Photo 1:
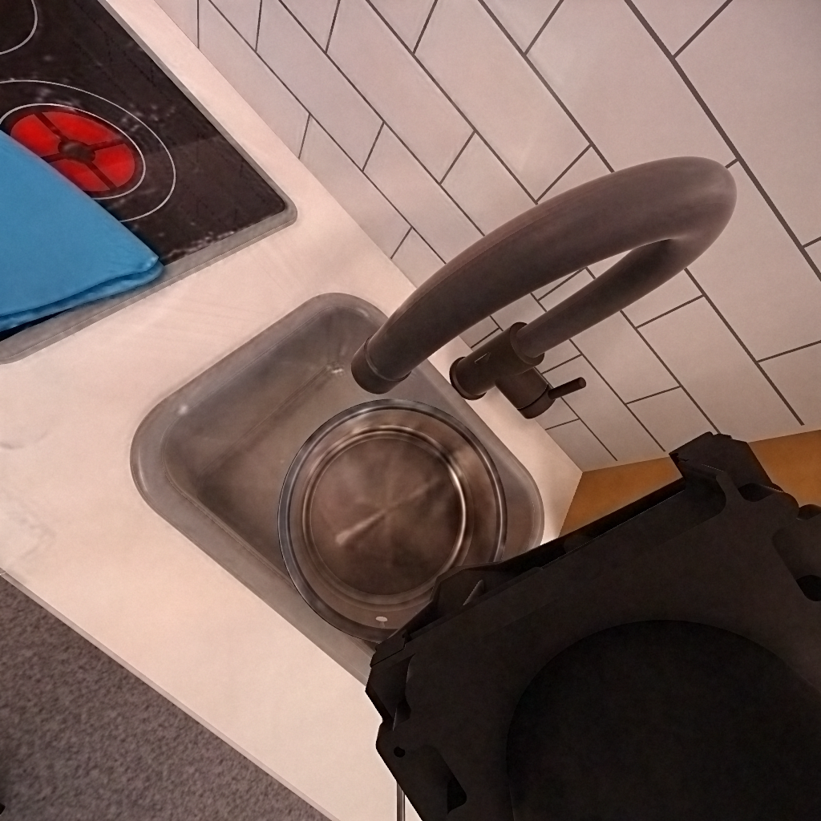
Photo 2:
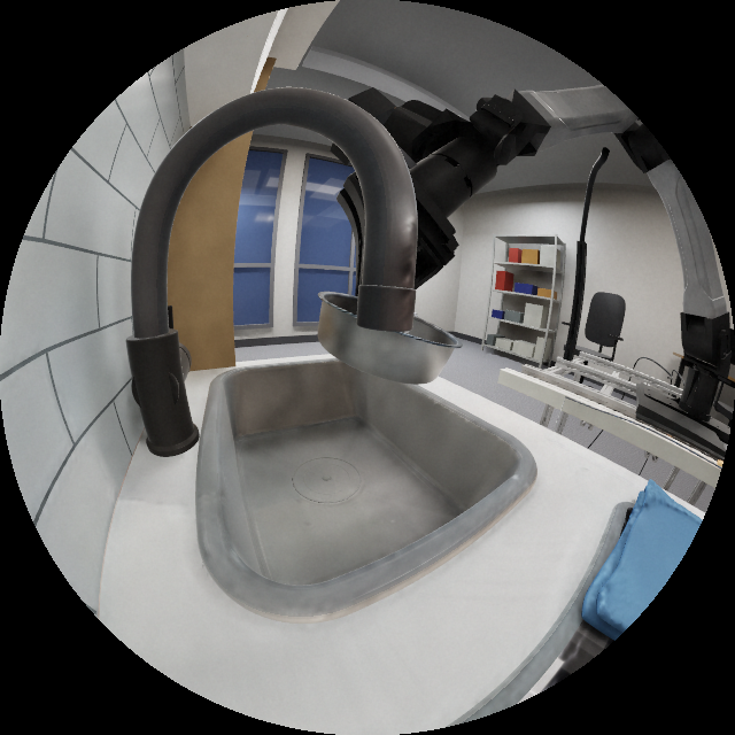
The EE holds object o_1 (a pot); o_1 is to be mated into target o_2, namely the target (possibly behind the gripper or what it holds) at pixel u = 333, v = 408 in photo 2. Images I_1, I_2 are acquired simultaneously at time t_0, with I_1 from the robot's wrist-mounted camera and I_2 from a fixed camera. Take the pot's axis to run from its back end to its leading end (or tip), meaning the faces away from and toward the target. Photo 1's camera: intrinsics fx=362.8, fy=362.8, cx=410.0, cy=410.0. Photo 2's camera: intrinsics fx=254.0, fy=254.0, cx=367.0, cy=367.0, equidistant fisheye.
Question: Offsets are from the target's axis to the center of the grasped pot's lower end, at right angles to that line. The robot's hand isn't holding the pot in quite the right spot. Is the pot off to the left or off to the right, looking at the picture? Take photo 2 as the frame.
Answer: It's off to the right.
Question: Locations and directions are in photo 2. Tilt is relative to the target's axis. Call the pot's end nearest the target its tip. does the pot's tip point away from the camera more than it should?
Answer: yes
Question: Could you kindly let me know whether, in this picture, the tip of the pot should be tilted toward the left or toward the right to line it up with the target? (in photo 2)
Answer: The tip should be tilted toward the right.
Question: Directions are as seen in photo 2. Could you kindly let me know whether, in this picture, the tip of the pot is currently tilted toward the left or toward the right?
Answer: The tip is tilted toward the left.
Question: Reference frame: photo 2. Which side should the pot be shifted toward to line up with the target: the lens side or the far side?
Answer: the lens side
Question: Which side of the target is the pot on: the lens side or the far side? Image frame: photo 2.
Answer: the far side
